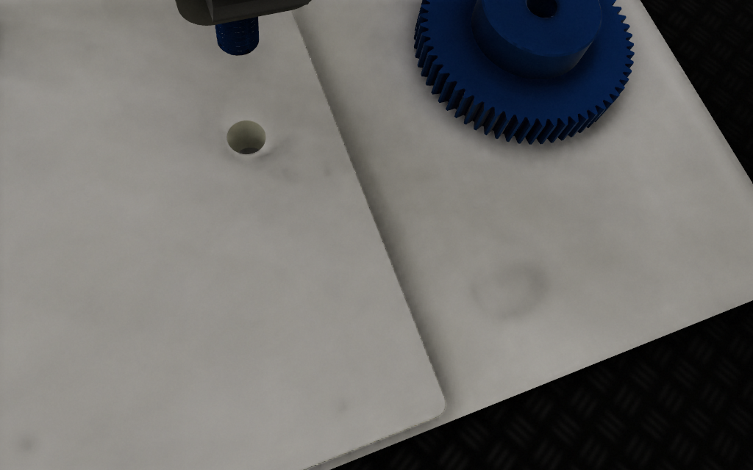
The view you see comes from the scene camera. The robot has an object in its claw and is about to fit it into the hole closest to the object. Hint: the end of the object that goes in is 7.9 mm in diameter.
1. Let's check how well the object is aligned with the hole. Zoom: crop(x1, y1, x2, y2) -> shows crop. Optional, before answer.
crop(150, 10, 340, 200)
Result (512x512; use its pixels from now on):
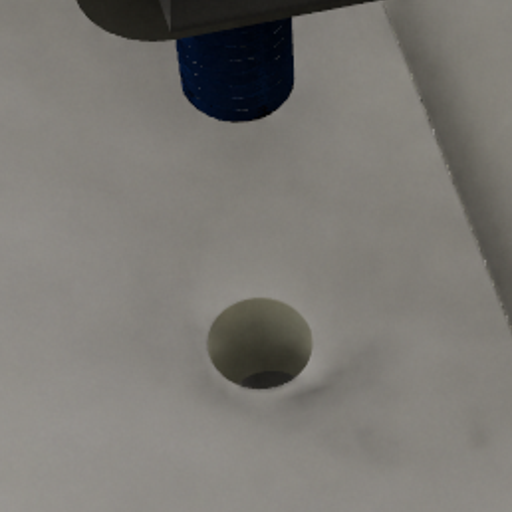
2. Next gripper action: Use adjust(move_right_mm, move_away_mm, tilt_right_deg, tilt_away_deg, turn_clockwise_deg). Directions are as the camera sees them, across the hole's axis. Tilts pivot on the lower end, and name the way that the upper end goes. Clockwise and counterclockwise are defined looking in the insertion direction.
adjust(-1.4, -2.9, -2, -1, 0)
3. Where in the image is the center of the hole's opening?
(260,342)
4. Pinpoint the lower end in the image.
(238,78)
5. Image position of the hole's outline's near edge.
(267,387)
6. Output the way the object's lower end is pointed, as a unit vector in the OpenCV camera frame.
[-0.15, 0.37, 0.92]
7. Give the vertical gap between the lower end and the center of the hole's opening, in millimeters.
32.0
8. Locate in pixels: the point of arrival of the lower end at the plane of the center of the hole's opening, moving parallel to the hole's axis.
(272,311)
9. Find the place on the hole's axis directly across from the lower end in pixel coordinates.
(222,114)
